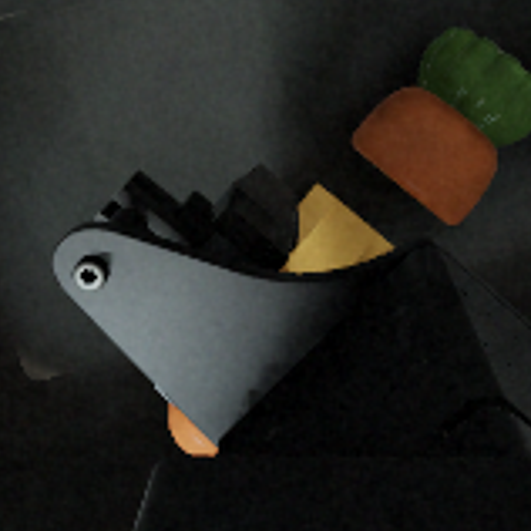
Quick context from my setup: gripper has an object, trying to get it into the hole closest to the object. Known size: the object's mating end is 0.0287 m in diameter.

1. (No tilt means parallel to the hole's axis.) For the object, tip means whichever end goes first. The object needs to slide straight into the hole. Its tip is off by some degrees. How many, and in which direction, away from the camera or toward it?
5 degrees, away from the camera.

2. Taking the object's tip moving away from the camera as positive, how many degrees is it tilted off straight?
5°
